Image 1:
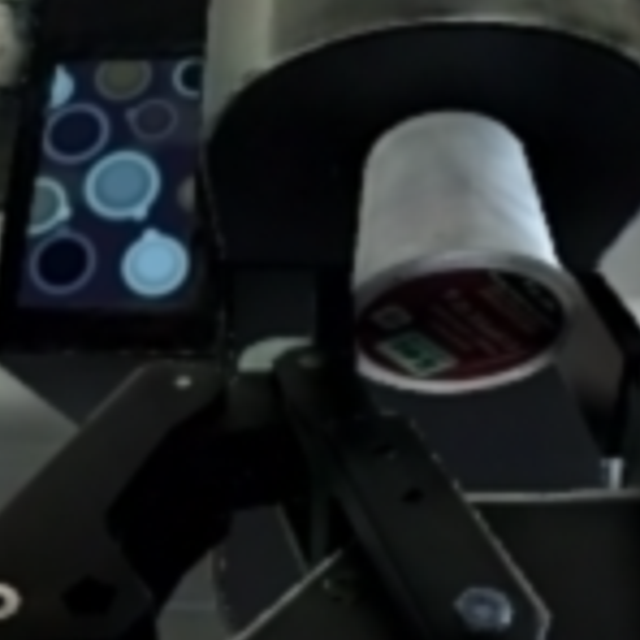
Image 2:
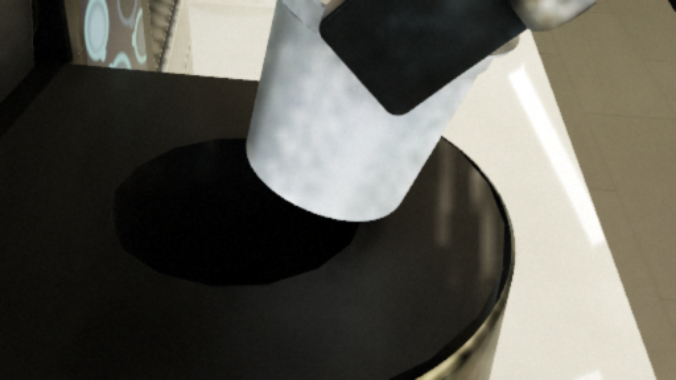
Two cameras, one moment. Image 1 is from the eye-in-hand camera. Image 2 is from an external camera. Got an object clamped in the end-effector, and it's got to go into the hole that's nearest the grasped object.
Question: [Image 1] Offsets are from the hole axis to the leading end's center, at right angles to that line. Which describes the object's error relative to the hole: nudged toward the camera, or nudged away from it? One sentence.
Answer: It's nudged toward the camera.

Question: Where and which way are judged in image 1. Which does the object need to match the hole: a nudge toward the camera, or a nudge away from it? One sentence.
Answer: It needs a nudge away from the camera.

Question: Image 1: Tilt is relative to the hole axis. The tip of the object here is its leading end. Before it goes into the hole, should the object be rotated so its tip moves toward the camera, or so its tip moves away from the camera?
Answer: It should be rotated so its tip moves toward the camera.

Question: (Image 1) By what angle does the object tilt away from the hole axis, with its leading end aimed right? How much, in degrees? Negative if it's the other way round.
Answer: -1
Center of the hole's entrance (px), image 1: (443, 170)
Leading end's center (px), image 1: (444, 163)
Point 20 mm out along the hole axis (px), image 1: (448, 244)
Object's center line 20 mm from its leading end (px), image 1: (451, 231)
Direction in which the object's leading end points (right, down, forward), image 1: [0.04, -0.82, 0.58]
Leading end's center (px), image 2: (322, 173)
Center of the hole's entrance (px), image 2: (239, 203)
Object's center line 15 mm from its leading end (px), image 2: (344, 117)
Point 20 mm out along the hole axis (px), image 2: (237, 126)
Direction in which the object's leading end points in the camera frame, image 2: [-0.32, 0.78, 0.54]
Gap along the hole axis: 8 mm
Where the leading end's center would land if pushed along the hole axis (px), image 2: (321, 202)
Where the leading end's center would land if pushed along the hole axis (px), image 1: (441, 134)

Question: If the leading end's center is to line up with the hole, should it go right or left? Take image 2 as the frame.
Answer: Left

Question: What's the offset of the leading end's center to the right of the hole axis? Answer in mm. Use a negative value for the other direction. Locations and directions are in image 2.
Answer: 18
